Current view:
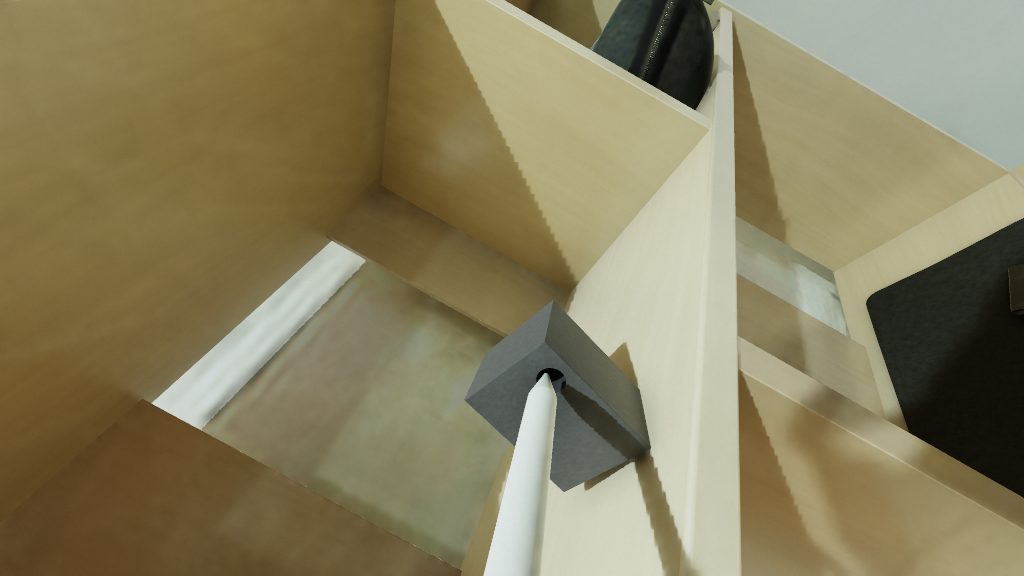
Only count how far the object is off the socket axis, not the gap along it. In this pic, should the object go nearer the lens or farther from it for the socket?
Farther

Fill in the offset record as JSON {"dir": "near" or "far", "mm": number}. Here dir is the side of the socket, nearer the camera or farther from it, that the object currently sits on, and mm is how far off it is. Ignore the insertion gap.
{"dir": "near", "mm": 3.0}

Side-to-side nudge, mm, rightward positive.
1.9 mm

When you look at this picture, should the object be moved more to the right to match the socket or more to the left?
right

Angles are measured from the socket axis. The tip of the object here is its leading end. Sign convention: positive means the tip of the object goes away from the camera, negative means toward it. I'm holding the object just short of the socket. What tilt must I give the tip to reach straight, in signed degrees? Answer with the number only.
-10

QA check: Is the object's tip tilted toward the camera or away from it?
The tip is tilted 10° away from the camera.
